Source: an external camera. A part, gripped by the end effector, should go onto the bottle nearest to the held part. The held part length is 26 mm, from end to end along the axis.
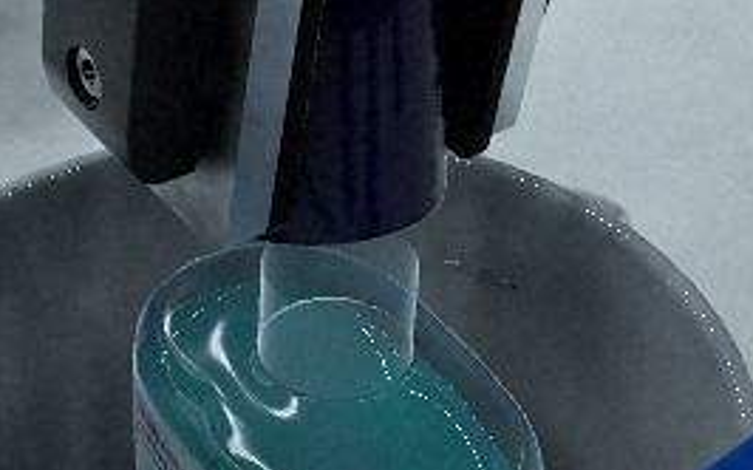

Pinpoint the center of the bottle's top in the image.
[339, 345]
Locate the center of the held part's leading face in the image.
[327, 191]
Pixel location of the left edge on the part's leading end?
[207, 196]
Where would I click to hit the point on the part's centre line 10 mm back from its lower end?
[321, 91]
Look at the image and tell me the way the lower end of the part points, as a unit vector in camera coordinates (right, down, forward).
[0.03, 0.96, 0.29]
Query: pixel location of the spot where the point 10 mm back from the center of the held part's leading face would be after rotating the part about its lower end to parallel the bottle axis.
[331, 97]
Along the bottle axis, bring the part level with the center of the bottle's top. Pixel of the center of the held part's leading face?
[320, 339]
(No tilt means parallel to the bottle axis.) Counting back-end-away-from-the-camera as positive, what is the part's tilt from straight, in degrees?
7 degrees
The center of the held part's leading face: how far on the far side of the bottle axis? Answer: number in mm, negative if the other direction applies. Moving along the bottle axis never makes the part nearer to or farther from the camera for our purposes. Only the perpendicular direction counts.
0.8
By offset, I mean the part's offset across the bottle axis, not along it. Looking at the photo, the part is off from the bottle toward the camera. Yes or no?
No
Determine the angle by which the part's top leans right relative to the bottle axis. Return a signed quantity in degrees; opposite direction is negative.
-5
